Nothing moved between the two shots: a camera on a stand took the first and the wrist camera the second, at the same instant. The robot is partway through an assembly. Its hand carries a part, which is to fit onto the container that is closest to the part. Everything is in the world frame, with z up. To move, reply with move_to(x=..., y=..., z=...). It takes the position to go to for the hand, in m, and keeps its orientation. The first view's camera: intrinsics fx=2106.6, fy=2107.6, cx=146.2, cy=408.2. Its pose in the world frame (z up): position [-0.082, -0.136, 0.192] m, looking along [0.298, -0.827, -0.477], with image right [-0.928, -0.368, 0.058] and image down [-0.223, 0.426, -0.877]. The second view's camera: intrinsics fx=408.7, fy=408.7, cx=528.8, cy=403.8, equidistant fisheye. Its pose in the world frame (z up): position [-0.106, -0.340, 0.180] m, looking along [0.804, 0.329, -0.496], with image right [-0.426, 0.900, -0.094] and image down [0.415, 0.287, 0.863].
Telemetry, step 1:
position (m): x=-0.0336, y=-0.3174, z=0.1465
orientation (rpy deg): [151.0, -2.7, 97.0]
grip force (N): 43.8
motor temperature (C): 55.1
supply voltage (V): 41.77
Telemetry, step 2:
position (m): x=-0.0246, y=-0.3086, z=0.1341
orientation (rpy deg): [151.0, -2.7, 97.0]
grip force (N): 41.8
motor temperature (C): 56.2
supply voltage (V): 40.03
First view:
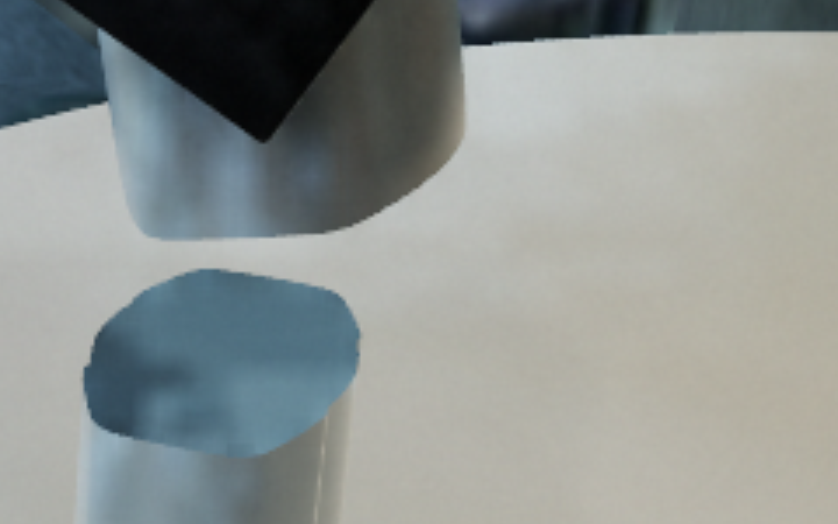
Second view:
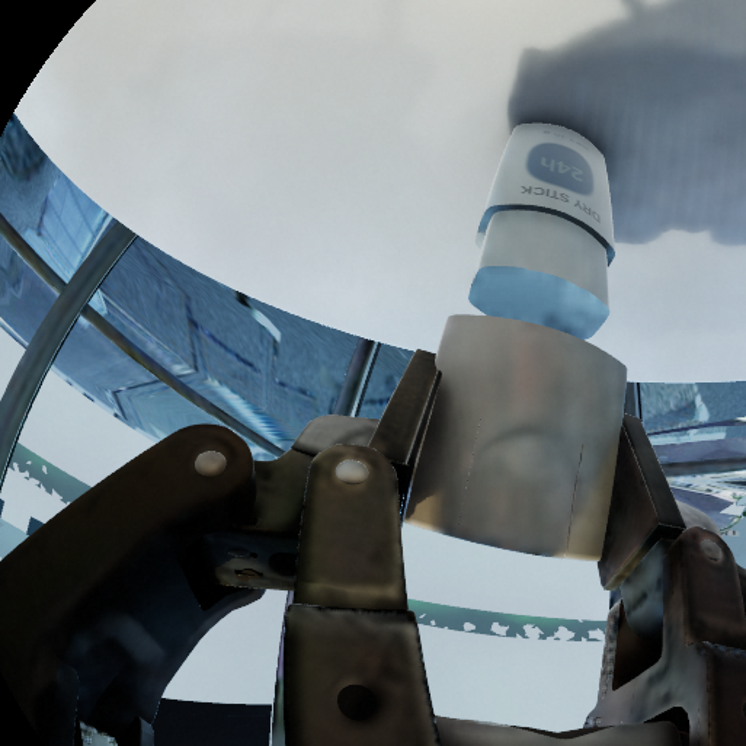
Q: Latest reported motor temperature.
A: 56.2 C
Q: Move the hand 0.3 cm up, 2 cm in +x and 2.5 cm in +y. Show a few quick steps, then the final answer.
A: Now at x=-0.0246, y=-0.3086, z=0.1341
Move by x=0.0200, y=0.0250, z=0.0030
x: -0.0246 + 0.0200 = -0.0046
y: -0.3086 + 0.0250 = -0.2836
z: 0.1341 + 0.0030 = 0.1371
=> move_to(x=-0.0046, y=-0.2836, z=0.1371)
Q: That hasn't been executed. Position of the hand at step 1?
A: x=-0.0336, y=-0.3174, z=0.1465
